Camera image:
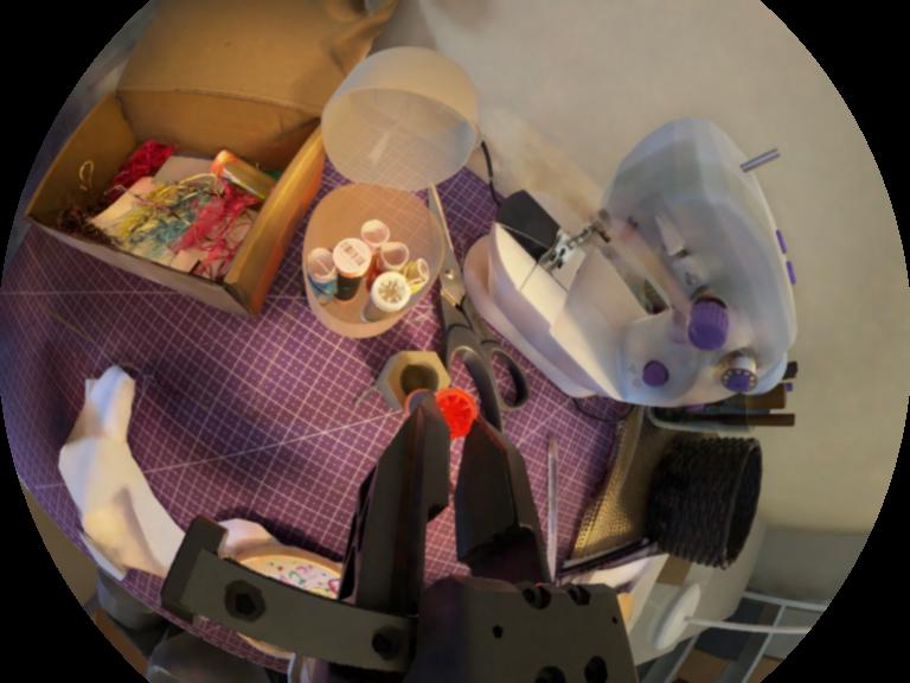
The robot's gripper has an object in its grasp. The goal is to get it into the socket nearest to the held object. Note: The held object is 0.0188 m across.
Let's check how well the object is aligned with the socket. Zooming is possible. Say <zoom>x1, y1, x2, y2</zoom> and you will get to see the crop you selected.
<zoom>350, 320, 520, 490</zoom>
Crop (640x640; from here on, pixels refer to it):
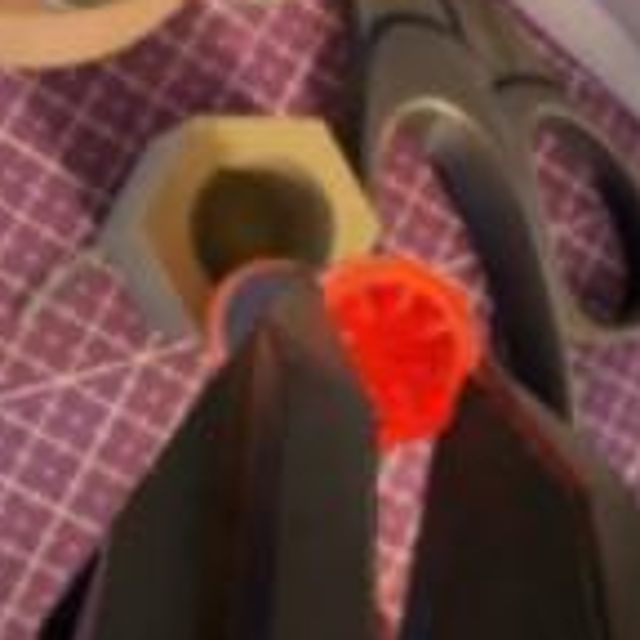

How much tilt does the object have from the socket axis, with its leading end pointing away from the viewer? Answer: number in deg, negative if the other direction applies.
6

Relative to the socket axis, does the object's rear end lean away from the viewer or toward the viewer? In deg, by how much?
6 degrees toward

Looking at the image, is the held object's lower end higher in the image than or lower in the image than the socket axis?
Lower

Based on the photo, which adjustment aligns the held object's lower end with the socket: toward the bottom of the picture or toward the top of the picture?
Up

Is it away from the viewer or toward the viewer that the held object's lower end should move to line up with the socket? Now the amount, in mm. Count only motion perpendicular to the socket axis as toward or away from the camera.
0.3 mm away
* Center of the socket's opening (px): (264, 228)
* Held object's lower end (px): (272, 326)
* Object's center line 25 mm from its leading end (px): (314, 335)
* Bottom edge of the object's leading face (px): (272, 392)
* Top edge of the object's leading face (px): (272, 259)
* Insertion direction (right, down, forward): [-0.40, 0.15, 0.90]
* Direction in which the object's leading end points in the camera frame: [-0.30, 0.15, 0.94]
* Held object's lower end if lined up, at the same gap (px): (274, 227)
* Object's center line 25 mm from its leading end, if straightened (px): (334, 334)
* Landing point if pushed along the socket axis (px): (261, 324)
